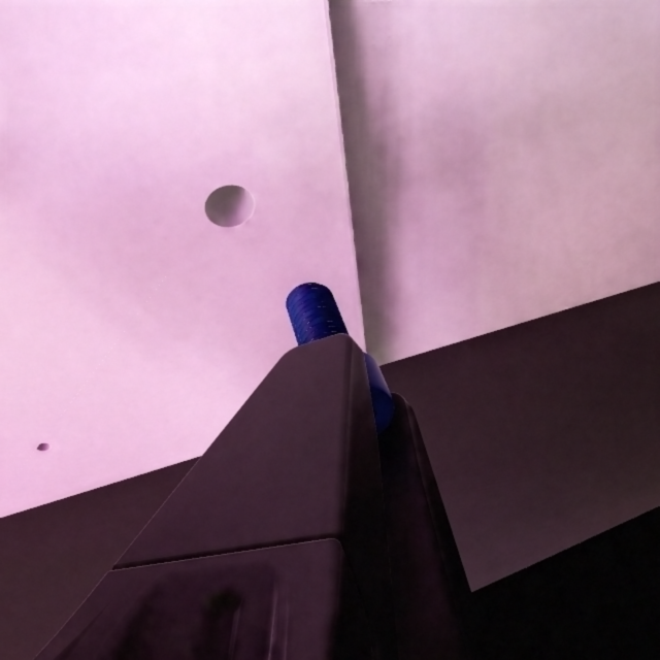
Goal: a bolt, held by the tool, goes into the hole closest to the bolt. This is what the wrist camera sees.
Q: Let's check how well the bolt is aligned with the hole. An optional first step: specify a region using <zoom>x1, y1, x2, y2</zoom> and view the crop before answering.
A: <zoom>150, 160, 390, 400</zoom>
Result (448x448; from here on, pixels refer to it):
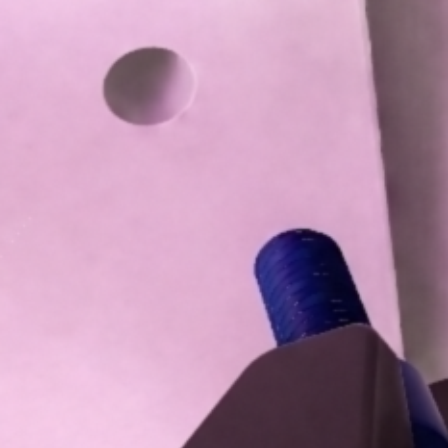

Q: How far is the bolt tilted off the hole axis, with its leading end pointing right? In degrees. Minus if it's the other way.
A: 1.1

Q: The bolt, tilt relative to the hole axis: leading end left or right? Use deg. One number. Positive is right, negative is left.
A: 1.1

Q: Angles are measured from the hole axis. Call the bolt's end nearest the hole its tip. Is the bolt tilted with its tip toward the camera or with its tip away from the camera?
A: It's tilted 7.3° with its tip away from the camera.

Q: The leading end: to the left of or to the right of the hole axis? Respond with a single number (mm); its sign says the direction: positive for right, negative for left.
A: 7.9

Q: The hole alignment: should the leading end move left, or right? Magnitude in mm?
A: left, 7.9 mm

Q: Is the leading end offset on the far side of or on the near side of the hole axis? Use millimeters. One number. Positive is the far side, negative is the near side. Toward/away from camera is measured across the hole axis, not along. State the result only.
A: 8.2

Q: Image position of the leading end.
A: [297, 262]

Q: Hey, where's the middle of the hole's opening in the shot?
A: [150, 88]

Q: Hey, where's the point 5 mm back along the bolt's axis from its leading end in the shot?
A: [309, 294]

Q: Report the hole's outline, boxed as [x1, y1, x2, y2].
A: [105, 48, 194, 125]

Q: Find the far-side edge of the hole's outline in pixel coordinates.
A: [163, 122]

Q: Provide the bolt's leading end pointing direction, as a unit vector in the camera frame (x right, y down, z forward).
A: [-0.23, -0.61, 0.76]

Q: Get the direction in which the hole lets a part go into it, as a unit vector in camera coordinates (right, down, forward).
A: [-0.28, -0.69, 0.67]

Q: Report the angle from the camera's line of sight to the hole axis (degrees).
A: 34.8°

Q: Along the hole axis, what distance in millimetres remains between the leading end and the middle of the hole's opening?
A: 21.8 mm

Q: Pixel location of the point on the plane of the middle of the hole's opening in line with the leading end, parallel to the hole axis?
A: [245, 125]

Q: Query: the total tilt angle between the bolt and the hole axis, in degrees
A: 7.4°
